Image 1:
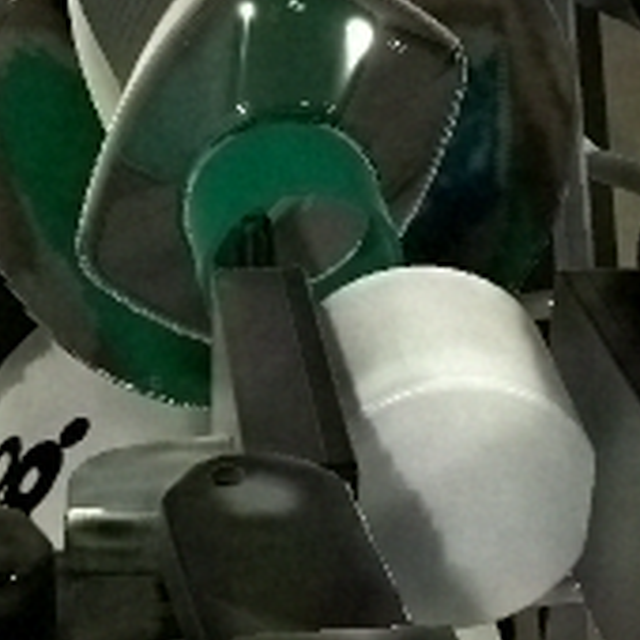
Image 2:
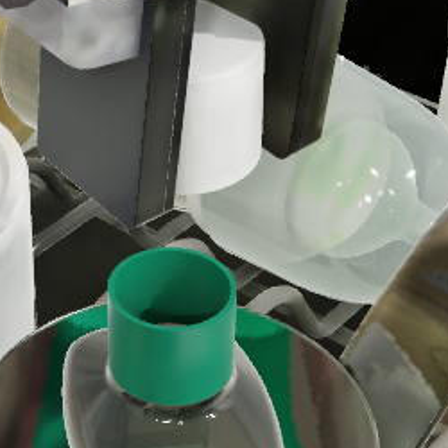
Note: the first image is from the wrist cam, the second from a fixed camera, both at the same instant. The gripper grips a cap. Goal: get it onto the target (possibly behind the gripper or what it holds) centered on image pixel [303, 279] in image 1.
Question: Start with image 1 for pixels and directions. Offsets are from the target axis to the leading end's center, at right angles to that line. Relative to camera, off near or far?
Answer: Near
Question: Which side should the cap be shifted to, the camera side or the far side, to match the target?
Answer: The far side, 4.0 mm.
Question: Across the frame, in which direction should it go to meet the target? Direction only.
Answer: left
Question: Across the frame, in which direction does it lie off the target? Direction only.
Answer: right
